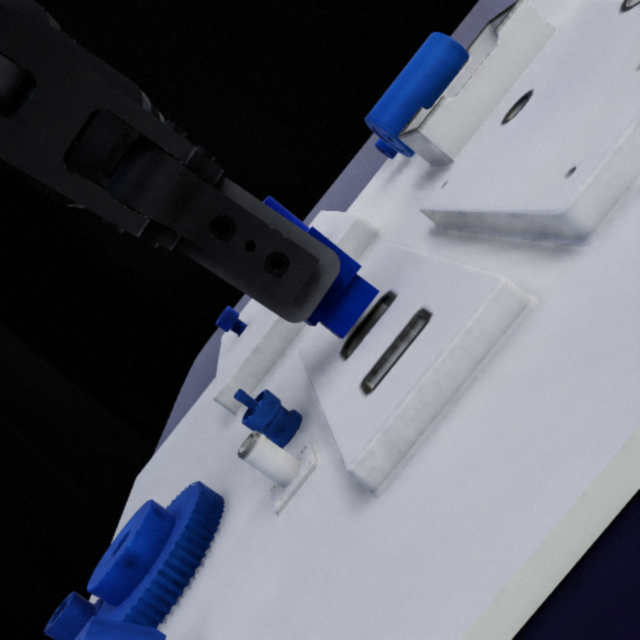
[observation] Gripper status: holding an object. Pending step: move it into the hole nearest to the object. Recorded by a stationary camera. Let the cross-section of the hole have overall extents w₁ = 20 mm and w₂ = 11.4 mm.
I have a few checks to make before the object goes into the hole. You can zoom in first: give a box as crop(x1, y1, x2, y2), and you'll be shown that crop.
crop(300, 260, 430, 390)
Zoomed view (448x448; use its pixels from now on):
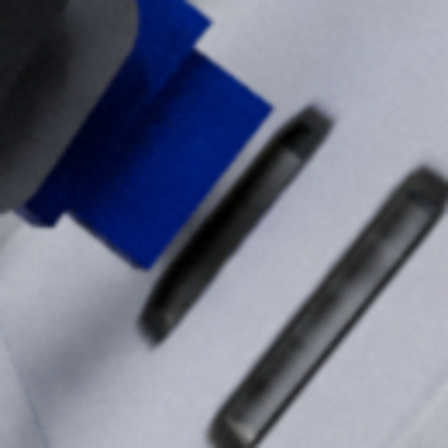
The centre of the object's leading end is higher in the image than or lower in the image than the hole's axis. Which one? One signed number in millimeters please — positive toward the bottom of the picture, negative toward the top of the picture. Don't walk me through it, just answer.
-0.5
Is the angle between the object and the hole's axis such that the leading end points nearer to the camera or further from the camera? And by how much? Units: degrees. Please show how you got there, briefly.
If it were straight, the object would be seen about 77° from end-on
It's seen about 81° from end-on
Its rear end leans 81 - 77 = 4° further from the camera, so its leading end points nearer to the camera
Answer: 4° nearer
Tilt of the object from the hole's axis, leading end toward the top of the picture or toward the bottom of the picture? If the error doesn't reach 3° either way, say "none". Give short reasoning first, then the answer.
Leading end at (202, 190)
10 mm back along its center line: (106, 114)
If it were straight, that would be at (107, 115)
The difference has a component of 0.9 px toward the top of the picture
At about 12.4 px/mm, that's 0.9 / 12.4 = 0.1 mm
Its rear end leans asin(0.1 / 10) = 1° that way, so its leading end points toward the bottom of the picture
Answer: none
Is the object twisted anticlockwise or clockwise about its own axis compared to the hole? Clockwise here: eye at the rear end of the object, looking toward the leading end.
anticlockwise
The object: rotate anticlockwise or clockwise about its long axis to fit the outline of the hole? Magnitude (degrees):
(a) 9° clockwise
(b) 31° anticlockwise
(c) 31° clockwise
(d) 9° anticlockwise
a
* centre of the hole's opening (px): (231, 221)
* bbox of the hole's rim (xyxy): [153, 123, 318, 330]
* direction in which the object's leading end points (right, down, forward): [0.78, 0.62, 0.11]
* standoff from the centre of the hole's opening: 3.7 mm
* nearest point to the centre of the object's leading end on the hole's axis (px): (196, 194)
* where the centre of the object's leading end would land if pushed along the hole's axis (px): (236, 217)
